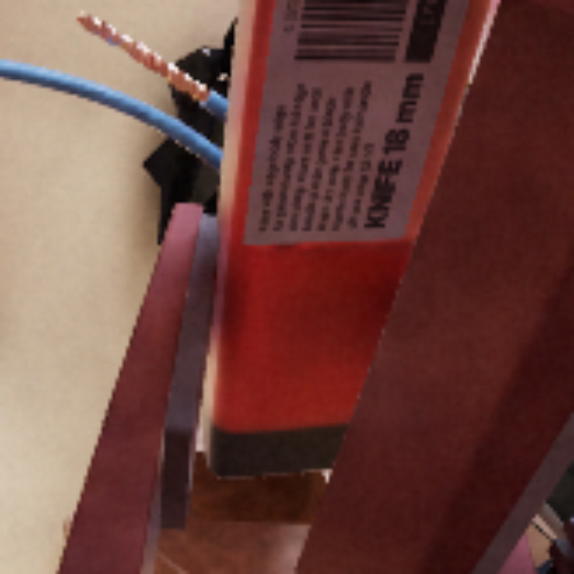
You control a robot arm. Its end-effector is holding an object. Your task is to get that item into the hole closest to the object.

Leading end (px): (274, 443)
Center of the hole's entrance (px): (261, 487)
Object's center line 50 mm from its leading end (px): (316, 232)
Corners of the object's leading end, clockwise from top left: (199, 414), (333, 404), (351, 472), (210, 484)
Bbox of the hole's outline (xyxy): [184, 449, 339, 525]
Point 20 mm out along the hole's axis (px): (294, 406)
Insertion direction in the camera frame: [-0.32, 0.82, 0.47]
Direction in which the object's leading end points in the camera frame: [-0.16, 0.72, 0.67]
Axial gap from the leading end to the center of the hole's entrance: 10 mm
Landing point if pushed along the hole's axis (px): (259, 480)
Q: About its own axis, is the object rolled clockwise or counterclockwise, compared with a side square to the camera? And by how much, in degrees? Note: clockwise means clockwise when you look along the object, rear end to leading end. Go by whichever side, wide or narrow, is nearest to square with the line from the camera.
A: Counterclockwise, 19 deg
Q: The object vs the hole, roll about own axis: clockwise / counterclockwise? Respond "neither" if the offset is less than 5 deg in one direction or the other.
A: neither
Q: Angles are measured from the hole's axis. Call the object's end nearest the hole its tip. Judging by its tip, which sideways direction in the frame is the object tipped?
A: Right
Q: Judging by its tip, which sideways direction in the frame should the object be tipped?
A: Left
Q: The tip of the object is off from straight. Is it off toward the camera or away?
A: away
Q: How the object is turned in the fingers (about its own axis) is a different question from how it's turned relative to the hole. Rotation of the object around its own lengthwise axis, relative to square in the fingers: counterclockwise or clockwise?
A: Counterclockwise
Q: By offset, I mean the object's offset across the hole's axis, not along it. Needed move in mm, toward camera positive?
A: 2 mm
